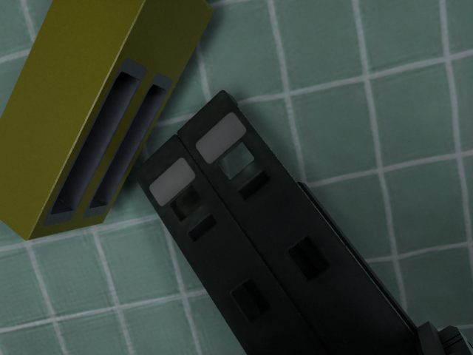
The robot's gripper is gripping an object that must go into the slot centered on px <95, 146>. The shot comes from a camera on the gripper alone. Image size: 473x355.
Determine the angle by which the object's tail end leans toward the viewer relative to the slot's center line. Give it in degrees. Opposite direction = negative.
2
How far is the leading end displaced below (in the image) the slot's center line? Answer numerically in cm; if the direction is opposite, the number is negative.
-2.45
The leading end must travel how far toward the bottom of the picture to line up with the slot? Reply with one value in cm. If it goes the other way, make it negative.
2.45
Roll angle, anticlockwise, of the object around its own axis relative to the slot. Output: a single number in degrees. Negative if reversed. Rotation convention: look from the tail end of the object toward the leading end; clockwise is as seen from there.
0
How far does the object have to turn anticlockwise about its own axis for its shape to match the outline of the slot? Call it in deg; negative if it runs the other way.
0
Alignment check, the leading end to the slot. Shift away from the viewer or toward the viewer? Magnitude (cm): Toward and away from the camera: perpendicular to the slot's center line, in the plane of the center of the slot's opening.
toward, 3.23 cm
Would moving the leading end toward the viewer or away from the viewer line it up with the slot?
toward
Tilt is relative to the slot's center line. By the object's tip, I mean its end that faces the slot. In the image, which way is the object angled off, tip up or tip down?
Tip up
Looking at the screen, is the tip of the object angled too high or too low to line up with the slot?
Too high
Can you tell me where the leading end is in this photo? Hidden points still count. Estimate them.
x=180, y=134
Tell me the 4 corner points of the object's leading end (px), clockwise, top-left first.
x=131, y=173, x=222, y=88, x=230, y=93, x=143, y=174
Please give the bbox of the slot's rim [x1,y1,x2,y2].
[48, 70, 140, 214]
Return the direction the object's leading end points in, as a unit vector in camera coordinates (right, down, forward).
[-0.57, -0.78, 0.26]
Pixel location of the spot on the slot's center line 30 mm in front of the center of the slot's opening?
x=153, y=187
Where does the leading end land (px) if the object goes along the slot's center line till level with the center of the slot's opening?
x=160, y=121
